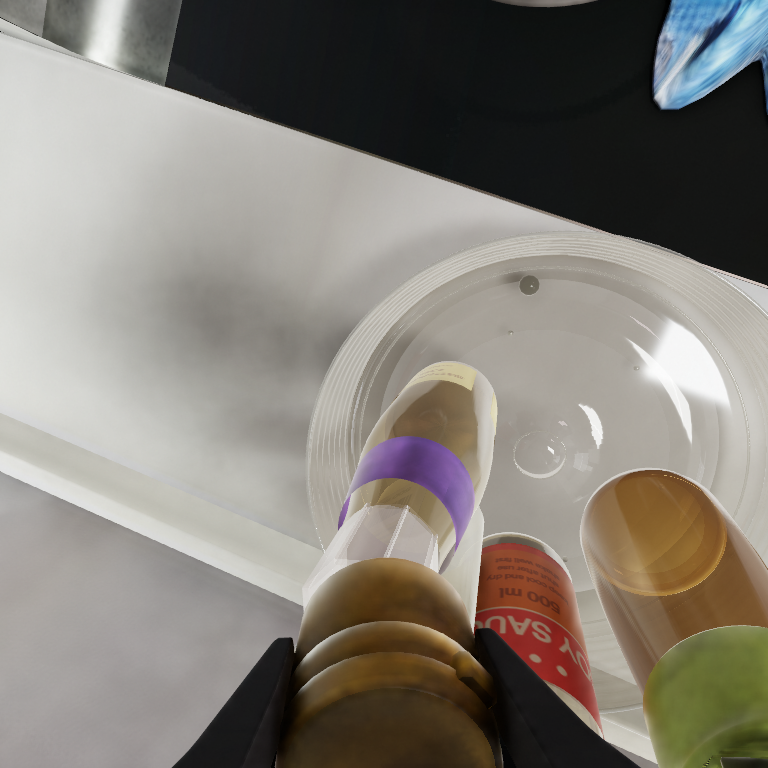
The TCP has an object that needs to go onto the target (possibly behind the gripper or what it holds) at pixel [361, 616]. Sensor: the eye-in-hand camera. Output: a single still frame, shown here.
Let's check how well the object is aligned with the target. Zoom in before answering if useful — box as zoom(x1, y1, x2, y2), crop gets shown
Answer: zoom(260, 458, 570, 768)
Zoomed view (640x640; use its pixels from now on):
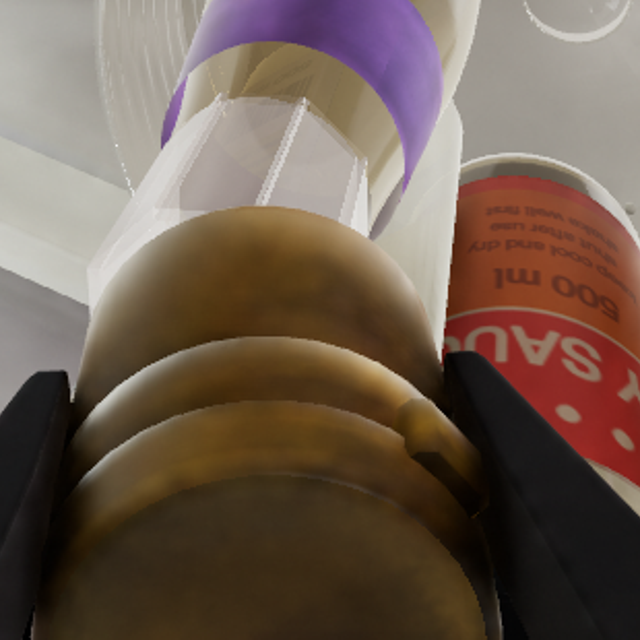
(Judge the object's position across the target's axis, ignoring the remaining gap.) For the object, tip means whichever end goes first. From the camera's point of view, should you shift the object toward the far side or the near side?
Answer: The far side
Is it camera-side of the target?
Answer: Yes.
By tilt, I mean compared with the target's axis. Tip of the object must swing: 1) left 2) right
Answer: 2
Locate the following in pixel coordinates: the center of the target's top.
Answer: (208, 327)
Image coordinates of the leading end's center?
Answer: (259, 358)
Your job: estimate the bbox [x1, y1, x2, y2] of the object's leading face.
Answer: [86, 200, 432, 506]
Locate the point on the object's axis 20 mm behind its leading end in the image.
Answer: (263, 518)
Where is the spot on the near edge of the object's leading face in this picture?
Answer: (315, 207)
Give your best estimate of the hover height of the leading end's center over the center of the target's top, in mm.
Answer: 7
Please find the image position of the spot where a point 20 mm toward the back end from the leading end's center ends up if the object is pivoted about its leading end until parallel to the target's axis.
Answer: (207, 512)
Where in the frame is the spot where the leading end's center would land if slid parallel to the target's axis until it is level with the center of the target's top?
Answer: (274, 313)
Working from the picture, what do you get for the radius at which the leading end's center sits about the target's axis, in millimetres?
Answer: 8
